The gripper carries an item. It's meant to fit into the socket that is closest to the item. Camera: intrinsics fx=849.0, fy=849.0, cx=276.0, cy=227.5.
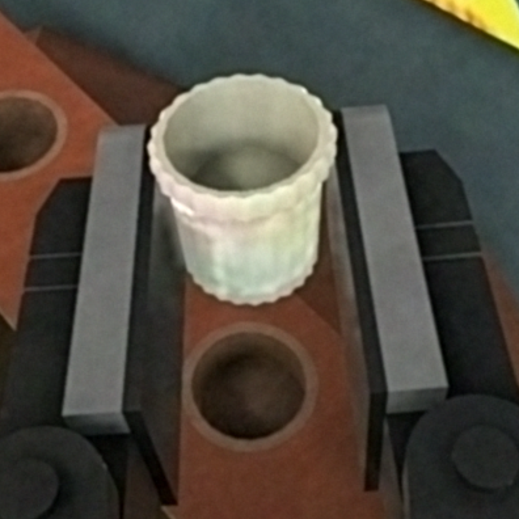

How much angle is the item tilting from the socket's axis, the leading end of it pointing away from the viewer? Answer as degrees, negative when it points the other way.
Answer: -9

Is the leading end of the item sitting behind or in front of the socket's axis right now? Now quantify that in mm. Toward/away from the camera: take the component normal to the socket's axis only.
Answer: Behind, 3.5 mm

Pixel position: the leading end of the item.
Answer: (251, 257)

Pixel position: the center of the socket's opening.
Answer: (248, 383)

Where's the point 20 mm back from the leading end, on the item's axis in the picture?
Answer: (236, 145)

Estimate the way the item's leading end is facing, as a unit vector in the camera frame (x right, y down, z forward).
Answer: [0.06, 0.63, 0.77]

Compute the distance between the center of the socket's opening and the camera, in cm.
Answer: 13.7 cm

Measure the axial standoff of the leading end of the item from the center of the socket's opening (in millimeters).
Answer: 34.9 mm

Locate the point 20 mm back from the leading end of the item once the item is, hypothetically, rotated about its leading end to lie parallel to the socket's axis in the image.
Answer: (237, 168)

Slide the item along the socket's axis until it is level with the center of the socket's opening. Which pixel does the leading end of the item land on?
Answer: (268, 358)
